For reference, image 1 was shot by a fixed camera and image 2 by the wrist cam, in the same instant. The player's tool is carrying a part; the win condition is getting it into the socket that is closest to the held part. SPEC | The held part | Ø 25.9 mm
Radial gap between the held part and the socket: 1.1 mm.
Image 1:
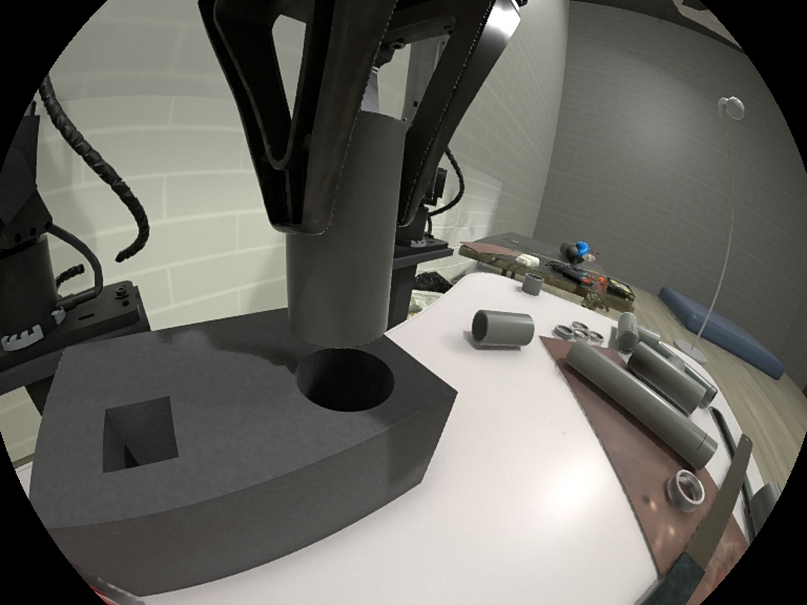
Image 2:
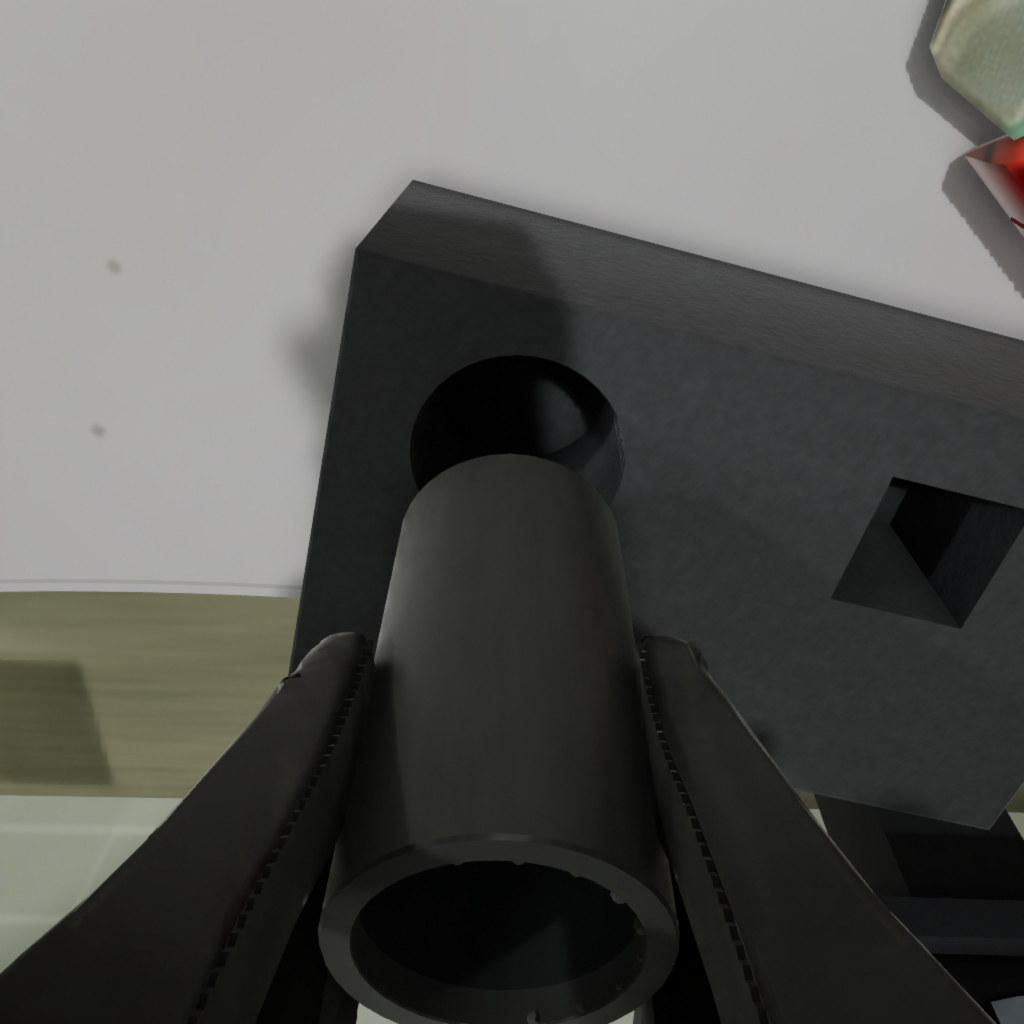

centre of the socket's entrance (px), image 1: (345, 375)
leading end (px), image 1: (338, 323)
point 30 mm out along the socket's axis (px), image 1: (355, 274)
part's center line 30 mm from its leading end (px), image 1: (341, 207)
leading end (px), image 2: (509, 547)
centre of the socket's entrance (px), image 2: (517, 458)
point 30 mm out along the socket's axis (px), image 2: (509, 586)
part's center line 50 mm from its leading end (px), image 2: (498, 950)
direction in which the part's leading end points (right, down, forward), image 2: [0.01, -0.55, 0.84]
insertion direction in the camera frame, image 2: [0.03, -0.48, 0.87]
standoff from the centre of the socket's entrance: 14.7 mm
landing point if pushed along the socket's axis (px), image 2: (513, 490)
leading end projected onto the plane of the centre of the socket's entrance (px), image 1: (335, 367)
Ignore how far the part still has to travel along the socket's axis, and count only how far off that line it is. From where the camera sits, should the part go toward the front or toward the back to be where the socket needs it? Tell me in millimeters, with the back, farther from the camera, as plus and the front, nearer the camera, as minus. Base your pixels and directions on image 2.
-4.7 mm
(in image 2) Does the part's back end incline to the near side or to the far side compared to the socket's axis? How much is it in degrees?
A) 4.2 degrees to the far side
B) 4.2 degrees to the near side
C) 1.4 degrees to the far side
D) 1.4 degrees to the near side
A
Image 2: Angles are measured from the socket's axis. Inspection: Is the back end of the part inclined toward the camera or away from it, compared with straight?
The back end is inclined 4.2° away from the camera.
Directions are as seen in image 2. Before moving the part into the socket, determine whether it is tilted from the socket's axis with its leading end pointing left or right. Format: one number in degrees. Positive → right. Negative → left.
-1.4
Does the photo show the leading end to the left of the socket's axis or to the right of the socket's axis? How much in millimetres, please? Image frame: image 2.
left, 0.3 mm
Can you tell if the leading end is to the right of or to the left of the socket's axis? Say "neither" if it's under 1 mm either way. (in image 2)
neither
